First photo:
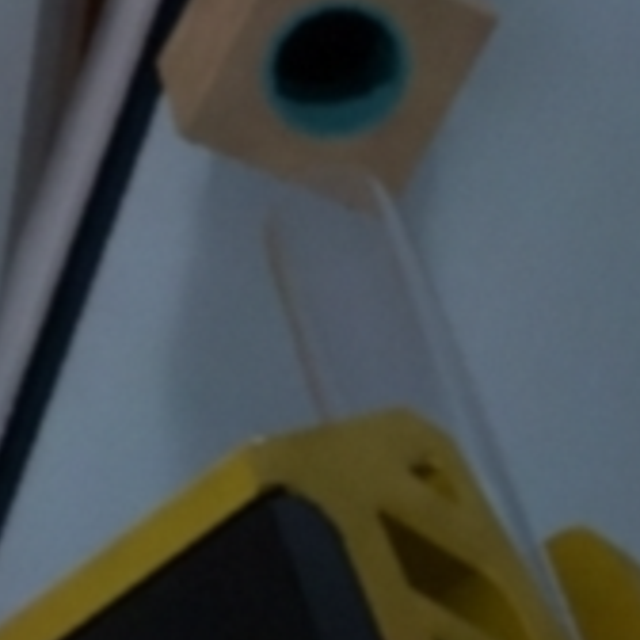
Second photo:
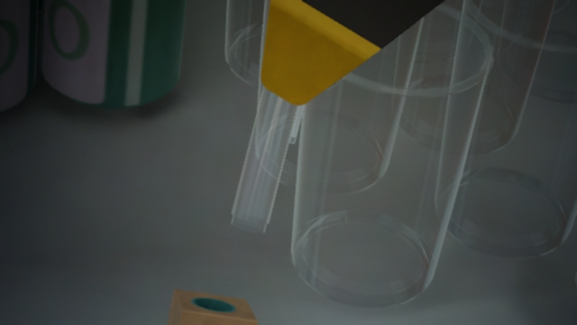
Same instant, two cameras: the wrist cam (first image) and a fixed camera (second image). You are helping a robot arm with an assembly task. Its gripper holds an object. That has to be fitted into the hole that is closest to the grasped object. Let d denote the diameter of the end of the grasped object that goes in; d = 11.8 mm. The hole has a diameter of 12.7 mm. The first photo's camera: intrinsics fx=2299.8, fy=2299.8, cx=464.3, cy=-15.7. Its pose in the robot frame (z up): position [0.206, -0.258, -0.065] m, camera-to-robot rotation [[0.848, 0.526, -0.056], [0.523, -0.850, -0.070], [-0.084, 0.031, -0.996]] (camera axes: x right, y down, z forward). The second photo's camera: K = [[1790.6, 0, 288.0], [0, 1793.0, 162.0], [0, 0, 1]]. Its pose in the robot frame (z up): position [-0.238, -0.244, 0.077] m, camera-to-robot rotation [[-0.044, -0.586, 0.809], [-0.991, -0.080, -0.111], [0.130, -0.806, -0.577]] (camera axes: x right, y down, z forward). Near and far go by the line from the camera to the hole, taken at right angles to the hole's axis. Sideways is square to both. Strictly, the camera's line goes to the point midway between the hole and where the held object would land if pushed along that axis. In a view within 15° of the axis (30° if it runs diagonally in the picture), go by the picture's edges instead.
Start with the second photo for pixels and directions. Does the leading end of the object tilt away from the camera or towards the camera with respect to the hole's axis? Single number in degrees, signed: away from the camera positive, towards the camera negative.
-3
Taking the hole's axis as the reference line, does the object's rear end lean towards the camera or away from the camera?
Away
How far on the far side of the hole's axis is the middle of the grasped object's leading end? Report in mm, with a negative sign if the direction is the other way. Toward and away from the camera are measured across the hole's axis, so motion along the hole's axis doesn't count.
-2
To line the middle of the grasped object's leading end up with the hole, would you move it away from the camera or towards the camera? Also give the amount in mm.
Away, 2 mm
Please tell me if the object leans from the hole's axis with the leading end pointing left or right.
Left
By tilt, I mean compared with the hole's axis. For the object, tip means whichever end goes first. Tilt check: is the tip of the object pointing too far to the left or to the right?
left
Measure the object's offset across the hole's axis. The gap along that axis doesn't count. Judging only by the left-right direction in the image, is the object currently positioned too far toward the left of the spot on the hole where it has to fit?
No
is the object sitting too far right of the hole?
yes
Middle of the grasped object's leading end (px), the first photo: (327, 218)
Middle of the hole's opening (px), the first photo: (337, 69)
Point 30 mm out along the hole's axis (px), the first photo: (398, 200)
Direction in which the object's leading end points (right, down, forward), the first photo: [-0.23, -0.40, 0.89]
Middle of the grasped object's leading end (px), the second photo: (247, 228)
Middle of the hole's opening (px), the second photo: (213, 304)
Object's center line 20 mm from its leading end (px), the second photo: (263, 165)
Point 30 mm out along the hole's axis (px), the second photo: (232, 212)
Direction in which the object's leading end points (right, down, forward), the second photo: [-0.24, 0.96, 0.12]
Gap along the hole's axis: 27 mm
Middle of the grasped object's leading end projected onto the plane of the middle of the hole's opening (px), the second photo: (230, 310)
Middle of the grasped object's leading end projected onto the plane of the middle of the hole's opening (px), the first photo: (281, 100)
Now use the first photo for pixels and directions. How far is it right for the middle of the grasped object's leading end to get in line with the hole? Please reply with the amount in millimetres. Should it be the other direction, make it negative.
6
